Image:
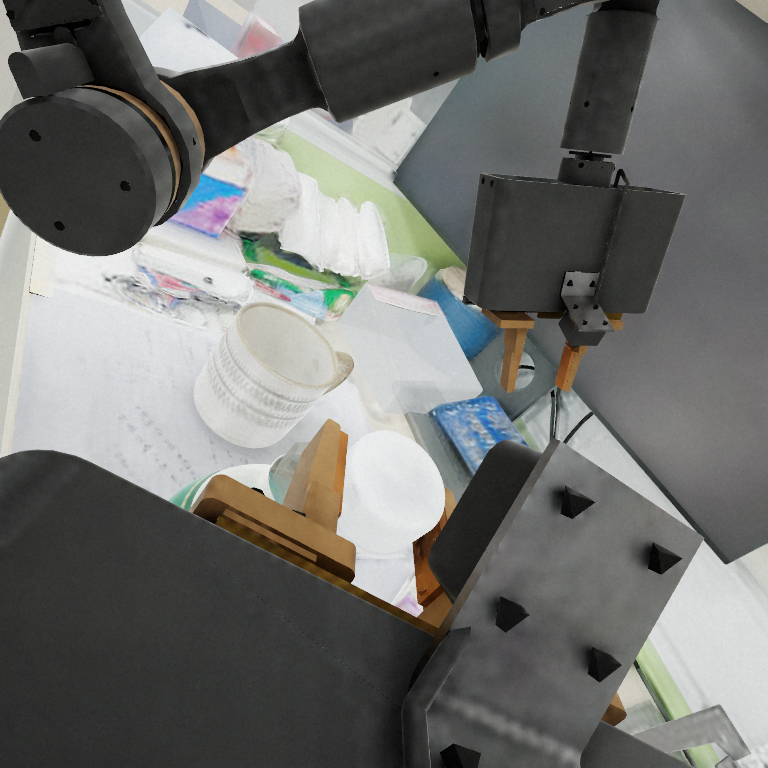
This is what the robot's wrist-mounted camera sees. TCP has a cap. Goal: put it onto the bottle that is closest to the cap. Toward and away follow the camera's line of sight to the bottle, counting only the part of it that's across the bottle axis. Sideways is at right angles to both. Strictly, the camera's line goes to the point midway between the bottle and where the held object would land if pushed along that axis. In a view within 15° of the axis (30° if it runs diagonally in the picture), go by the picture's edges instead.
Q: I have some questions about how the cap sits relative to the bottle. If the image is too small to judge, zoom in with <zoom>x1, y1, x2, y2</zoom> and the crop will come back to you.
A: <zoom>190, 390, 490, 690</zoom>
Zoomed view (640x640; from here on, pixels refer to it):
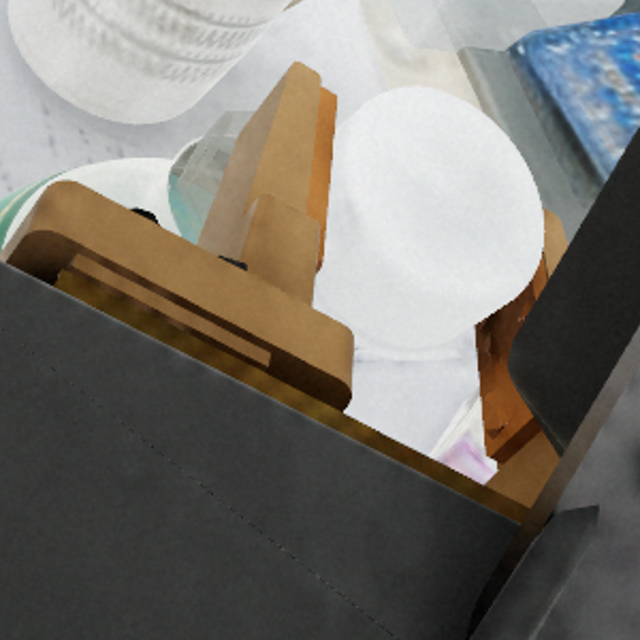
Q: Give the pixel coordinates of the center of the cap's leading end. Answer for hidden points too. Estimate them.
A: (382, 241)
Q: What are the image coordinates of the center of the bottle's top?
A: (284, 180)
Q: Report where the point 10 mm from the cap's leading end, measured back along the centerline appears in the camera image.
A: (425, 209)
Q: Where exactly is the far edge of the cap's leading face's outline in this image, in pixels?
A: (442, 180)
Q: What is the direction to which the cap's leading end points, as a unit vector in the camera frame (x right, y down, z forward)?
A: [-0.54, 0.53, 0.65]
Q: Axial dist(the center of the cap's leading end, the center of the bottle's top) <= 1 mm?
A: no
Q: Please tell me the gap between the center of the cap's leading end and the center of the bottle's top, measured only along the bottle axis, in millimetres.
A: 9 mm
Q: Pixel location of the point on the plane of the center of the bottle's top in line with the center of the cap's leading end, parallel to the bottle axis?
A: (344, 275)
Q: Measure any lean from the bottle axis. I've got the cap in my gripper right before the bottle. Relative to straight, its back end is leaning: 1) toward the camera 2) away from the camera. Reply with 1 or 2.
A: 1
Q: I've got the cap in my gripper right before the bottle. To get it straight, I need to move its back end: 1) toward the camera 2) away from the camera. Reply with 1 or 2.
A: 2
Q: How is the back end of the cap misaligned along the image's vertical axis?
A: Tilted down
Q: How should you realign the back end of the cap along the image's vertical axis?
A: Tilt it up
